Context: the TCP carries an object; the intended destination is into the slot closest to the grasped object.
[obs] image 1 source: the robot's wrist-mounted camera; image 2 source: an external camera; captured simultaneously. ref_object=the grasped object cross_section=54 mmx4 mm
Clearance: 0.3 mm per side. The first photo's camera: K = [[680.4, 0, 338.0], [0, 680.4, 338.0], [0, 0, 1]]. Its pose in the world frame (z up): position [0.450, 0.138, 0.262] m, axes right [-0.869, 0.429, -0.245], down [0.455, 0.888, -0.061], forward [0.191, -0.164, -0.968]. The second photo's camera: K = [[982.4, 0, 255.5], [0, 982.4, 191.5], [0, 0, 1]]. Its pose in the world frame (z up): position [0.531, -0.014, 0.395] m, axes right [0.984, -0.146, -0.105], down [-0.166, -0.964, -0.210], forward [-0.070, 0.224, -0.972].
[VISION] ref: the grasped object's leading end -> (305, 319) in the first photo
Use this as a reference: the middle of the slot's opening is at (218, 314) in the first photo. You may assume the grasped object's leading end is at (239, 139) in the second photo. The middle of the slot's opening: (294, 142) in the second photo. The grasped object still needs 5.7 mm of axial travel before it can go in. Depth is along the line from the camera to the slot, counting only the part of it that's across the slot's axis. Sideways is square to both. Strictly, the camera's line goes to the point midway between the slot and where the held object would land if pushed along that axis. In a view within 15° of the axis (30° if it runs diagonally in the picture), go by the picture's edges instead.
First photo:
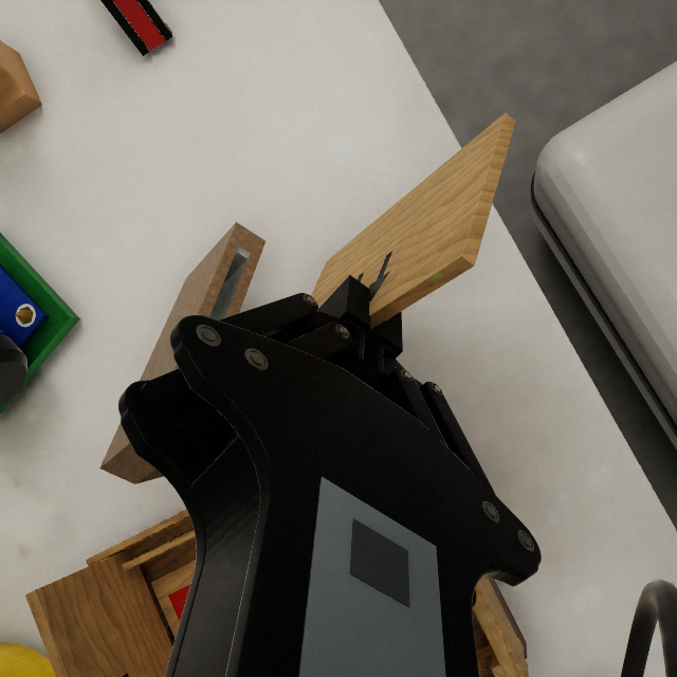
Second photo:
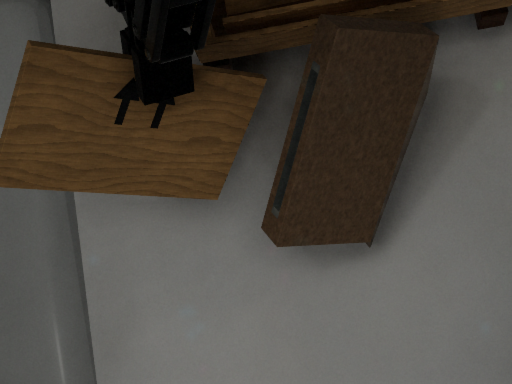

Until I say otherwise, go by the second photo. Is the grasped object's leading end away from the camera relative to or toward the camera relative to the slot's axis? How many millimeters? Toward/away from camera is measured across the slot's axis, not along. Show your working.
The second photo: leading end at (239, 139), slot at (294, 142)
The first photo: leading end at (305, 319), slot at (218, 314)
Let g be the gap along the axis, d the offset away from the second photo's camera, and s the offset downward in the second photo
s ≈ -1.0 mm
In the second photo it looks 20.8 mm out along the axis: 0.85 g + 0.53 d = 20.8
In the first photo it looks 21.6 mm across the axis (down is positive): 0.69 d - 0.72 s = 21.6
Solving: g = 5.6 mm, d = 30.3 mm
Answer: away, 30.3 mm
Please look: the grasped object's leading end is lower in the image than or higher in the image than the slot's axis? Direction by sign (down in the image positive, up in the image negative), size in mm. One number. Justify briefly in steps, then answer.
Leading end at (239, 139), slot at (294, 142)
Gap along the axis ≈ 5.7 mm
Pushed straight in, it lands at (252, 139)
Its miss has a component of 2.7 px up in the image
Scale that way ≈ 2.73 px/mm
Offset = 2.7 / 2.73 = 1.0 mm
Answer: -1.0
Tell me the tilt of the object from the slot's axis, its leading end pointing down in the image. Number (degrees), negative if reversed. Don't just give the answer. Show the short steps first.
Leading end at (239, 139)
50 mm back along its center line: (119, 126)
If it were straight, that would be at (114, 137)
The difference has a component of 10.8 px up in the image
At about 2.86 px/mm, that's 10.8 / 2.86 = 3.8 mm
Its back end leans asin(3.8 / 50) = 4° that way, so its leading end points down in the image
Answer: +4
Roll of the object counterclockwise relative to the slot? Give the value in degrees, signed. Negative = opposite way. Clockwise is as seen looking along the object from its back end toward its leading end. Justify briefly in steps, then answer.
Across its leading end, its midline runs from (216, 196) to (264, 77)
Matched to the slot, that would run from (218, 200) to (262, 74)
So it's rolled about 5° clockwise
Answer: -5
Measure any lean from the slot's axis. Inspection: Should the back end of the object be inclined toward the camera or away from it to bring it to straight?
The back end should be inclined 4° away from the camera.
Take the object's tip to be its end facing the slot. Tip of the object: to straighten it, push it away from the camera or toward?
Toward
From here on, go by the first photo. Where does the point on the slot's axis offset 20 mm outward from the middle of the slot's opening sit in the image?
(248, 285)
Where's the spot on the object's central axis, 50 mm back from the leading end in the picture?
(393, 254)
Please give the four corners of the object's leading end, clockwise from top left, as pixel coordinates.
(326, 260), (335, 267), (282, 384), (272, 378)
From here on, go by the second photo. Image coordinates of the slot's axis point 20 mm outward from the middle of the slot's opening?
(245, 141)
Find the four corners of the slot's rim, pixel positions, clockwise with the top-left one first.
(311, 68), (318, 73), (279, 212), (273, 205)
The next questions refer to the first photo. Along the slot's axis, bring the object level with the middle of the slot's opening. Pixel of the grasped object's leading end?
(296, 326)
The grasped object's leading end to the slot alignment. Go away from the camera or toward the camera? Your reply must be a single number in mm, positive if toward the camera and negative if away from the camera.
+22.7
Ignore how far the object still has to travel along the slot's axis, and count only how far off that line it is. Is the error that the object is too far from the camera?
Yes
